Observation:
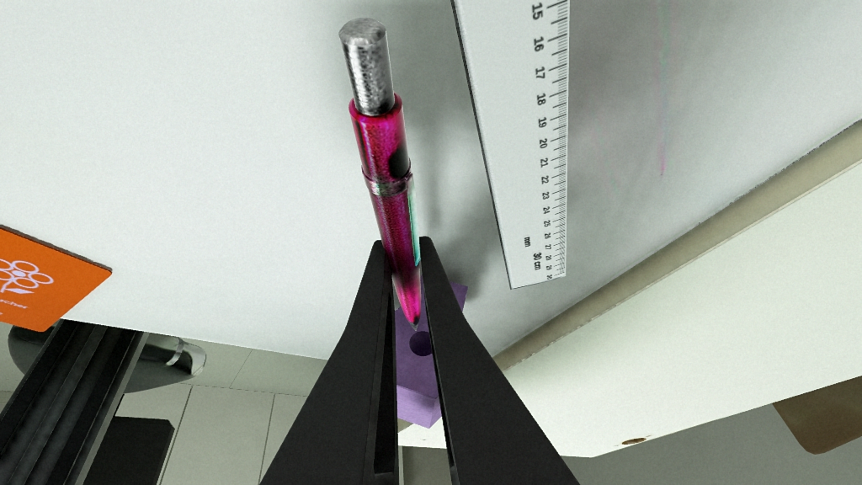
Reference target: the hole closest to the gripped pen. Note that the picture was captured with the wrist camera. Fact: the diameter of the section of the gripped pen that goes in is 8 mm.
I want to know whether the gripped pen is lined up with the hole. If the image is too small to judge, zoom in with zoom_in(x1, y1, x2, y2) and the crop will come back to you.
zoom_in(360, 280, 470, 390)
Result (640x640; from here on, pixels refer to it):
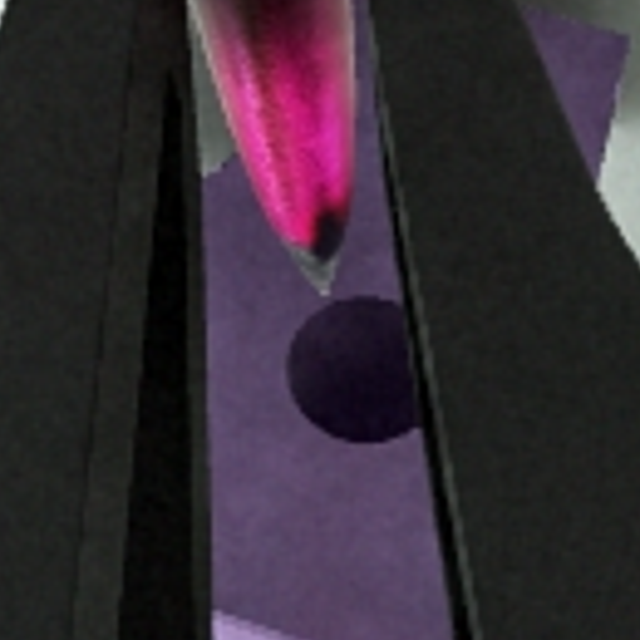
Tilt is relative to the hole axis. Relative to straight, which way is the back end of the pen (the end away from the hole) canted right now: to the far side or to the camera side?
Camera side
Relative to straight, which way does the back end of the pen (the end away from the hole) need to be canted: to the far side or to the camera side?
Far side
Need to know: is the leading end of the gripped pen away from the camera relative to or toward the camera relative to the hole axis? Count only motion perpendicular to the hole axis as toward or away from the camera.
Away
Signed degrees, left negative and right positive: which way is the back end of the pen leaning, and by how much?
-4°
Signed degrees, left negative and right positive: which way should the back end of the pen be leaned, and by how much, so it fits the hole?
+4°
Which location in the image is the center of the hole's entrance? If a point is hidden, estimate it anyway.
(365, 368)
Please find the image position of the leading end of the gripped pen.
(324, 288)
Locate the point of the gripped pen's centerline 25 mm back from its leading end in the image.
(306, 188)
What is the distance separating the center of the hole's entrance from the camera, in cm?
19.0 cm
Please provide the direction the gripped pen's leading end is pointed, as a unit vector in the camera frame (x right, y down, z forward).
[0.02, 0.50, 0.86]
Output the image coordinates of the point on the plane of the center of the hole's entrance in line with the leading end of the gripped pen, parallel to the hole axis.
(321, 328)
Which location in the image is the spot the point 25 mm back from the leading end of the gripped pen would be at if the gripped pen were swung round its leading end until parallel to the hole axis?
(335, 127)
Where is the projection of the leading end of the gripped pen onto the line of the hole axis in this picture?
(370, 329)
